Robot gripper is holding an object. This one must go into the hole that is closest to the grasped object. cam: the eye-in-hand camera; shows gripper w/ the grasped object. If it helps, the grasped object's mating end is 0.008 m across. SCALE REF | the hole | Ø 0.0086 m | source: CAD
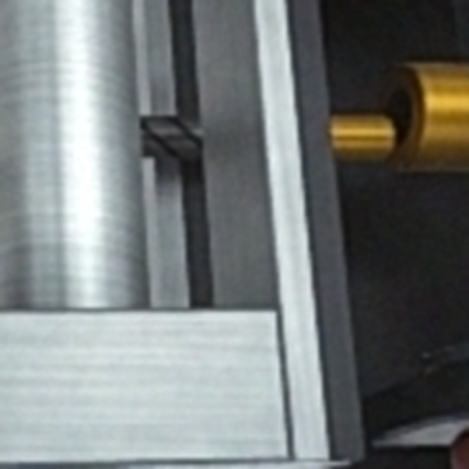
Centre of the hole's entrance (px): (399, 117)
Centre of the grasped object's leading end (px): (386, 137)
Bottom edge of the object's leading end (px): (385, 159)
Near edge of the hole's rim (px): (411, 117)
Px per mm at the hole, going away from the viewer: 2.4
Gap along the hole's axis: 2 mm
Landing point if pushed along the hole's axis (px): (398, 138)

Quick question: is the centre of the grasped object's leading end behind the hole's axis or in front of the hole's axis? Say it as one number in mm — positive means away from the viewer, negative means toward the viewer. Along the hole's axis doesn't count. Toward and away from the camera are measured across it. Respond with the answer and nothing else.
0

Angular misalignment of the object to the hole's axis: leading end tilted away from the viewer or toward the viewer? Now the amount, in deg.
Away, 1°

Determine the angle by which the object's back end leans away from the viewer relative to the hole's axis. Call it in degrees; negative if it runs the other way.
-1
